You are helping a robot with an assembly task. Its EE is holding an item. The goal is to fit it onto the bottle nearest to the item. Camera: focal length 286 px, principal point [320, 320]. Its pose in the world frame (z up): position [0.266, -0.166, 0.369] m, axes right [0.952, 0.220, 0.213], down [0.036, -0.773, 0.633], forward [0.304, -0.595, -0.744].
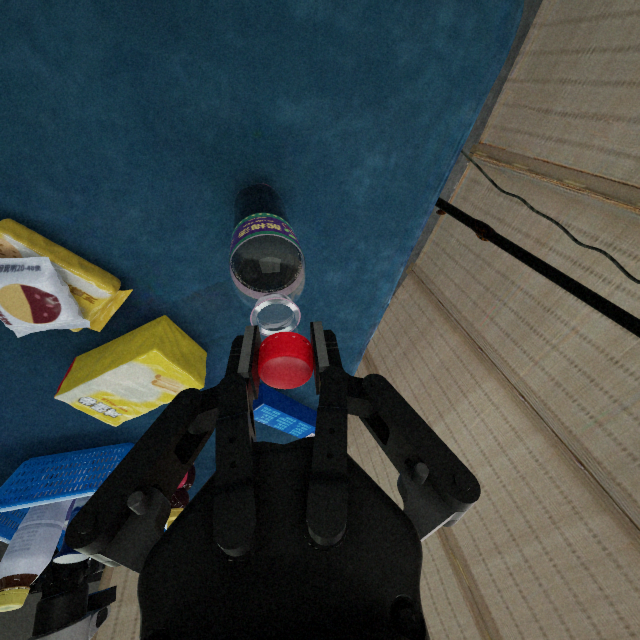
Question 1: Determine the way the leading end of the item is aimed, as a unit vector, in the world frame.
[0.13, 0.01, -0.99]
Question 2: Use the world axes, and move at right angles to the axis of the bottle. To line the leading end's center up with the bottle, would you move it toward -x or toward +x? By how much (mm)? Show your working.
Move to the right ≈ -3.0 mm, along [0.97, 0.25, 0.00]
Move away from the viewer ≈ -0.3 mm, along [0.25, -0.97, 0.00]
x: -3.0 × 0.97 + -0.3 × 0.25 = -3.0 mm
So: 3.0 mm -x
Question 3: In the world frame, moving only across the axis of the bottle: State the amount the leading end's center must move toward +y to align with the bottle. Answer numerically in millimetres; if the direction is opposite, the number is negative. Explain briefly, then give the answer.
Move to the right ≈ -3.0 mm, along [0.97, 0.25, 0.00]
Move away from the viewer ≈ -0.3 mm, along [0.25, -0.97, 0.00]
y: -3.0 × 0.25 + -0.3 × -0.97 = -0.5 mm
So: -0.5
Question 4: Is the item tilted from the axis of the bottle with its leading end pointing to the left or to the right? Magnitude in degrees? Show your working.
Leading end at [286, 351]
10 mm back along its center line: [285, 363]
If it were straight, that would be at [288, 363]
The difference has a component of 2.4 px to the left
At about 1.81 px/mm, that's 2.4 / 1.81 = 1.3 mm
Its back end leans asin(1.3 / 10) = 7° that way, so its leading end points to the right
So: 7° right
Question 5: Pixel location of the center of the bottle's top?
[278, 335]
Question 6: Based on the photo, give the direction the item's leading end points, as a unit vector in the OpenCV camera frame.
[-0.08, -0.63, 0.77]
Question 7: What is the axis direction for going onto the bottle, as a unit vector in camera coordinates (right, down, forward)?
[-0.21, -0.63, 0.74]
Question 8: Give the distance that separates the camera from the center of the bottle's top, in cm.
17.8 cm
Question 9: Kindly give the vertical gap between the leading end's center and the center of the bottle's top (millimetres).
14.0
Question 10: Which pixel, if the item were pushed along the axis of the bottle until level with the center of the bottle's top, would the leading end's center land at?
[283, 334]
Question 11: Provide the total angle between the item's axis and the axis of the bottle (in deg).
8
